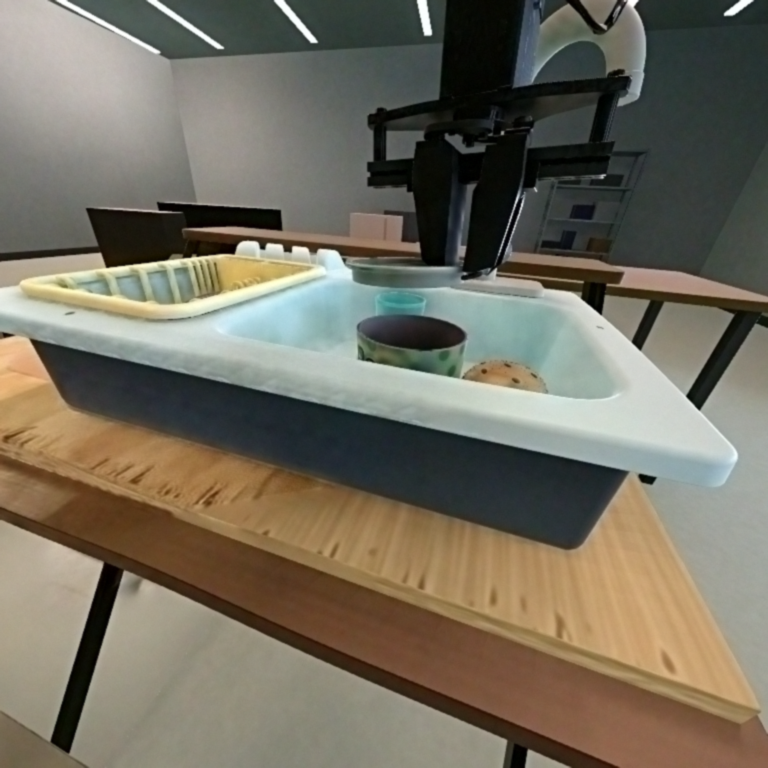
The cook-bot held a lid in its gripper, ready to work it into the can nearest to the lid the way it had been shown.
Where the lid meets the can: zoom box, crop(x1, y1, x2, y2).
crop(290, 160, 530, 400)
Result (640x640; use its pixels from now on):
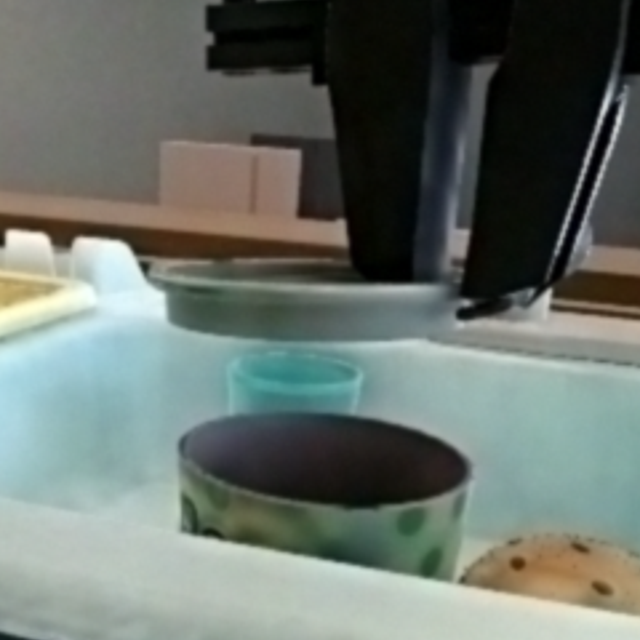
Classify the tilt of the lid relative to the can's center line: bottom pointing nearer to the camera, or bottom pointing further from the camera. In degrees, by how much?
3.1 deg nearer
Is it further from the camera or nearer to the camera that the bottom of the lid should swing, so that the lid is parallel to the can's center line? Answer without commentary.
Further
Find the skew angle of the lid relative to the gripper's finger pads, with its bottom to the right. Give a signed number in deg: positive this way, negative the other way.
0.2
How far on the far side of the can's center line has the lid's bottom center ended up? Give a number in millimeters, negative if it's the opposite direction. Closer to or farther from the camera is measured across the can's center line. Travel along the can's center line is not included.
0
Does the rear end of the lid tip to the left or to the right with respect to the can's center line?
Left
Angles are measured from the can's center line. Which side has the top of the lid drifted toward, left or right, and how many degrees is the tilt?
Left, 3.1°
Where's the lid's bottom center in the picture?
(313, 320)
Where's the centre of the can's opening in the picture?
(325, 452)
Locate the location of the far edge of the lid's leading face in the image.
(317, 303)
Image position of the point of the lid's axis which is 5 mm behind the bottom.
(314, 293)
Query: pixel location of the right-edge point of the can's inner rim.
(465, 464)
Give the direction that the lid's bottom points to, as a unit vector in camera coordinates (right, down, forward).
[-0.01, 0.90, 0.43]
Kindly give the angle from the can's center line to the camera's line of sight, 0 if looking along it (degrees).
71.5
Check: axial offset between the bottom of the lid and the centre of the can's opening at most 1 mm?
No
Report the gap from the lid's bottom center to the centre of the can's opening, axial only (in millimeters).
27
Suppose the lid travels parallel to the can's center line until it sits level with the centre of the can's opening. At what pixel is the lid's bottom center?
(301, 449)
